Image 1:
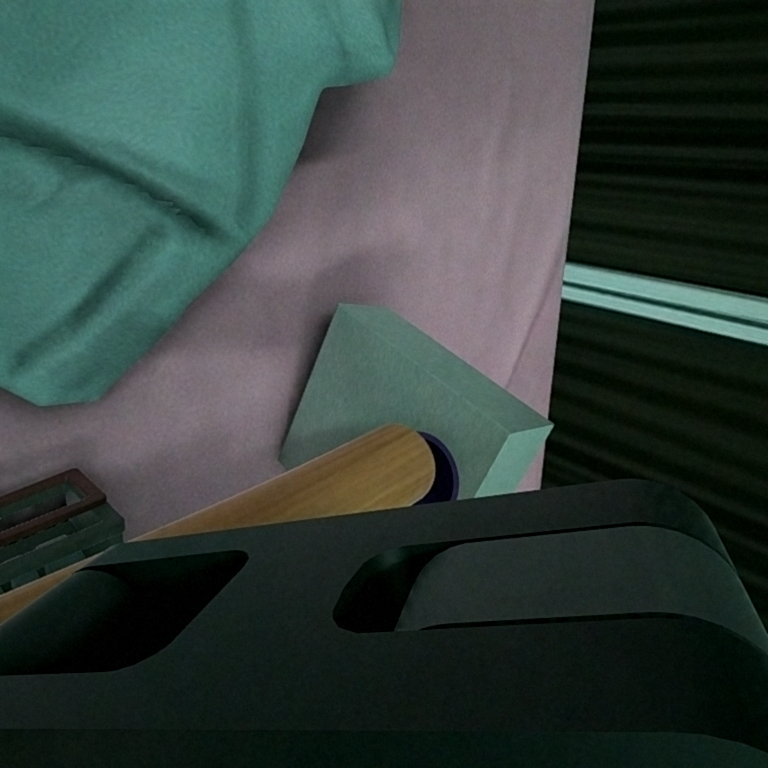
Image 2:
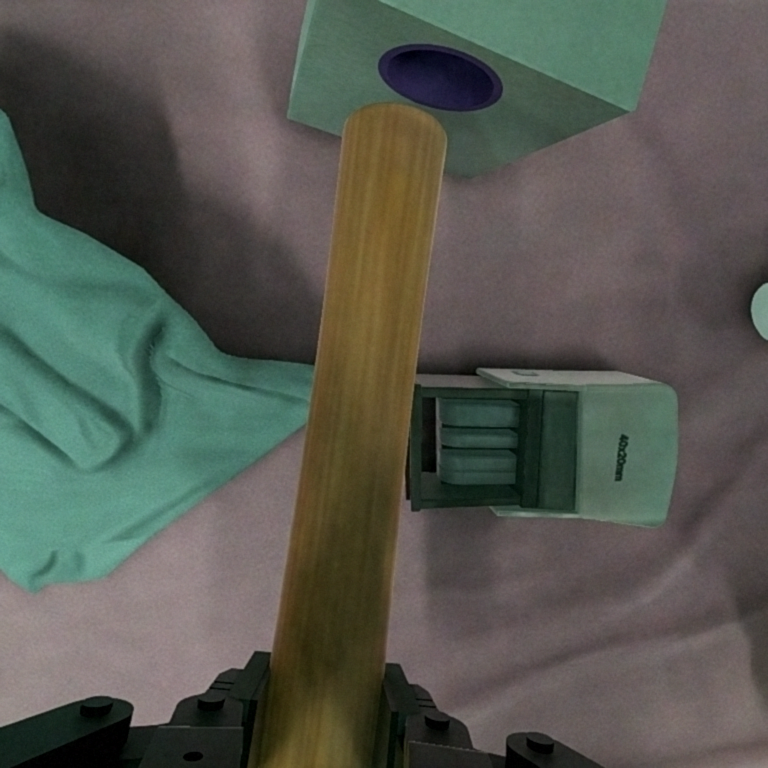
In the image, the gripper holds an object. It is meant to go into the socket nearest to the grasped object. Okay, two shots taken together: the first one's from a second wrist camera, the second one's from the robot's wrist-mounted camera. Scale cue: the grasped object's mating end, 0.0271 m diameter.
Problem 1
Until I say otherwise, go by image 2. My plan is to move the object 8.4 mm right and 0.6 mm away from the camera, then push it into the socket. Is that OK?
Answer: Not yet. Swing the object's tail end 4.8 degrees left and 11.1 degrees away from the camera, pivoting on its leading end. Then make that move, and slide it straight in.
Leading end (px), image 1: (400, 461)
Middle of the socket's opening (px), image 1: (420, 477)
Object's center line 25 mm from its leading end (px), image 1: (359, 486)
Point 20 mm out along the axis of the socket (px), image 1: (383, 487)
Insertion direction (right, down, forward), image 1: [0.66, -0.04, 0.75]
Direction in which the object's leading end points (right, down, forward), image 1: [0.52, -0.18, 0.84]
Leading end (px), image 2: (396, 131)
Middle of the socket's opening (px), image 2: (439, 81)
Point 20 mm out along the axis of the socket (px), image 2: (421, 162)
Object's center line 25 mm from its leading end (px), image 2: (383, 226)
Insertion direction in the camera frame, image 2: [0.22, -0.96, -0.17]
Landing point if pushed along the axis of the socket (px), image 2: (408, 72)
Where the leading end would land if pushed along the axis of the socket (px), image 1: (426, 456)
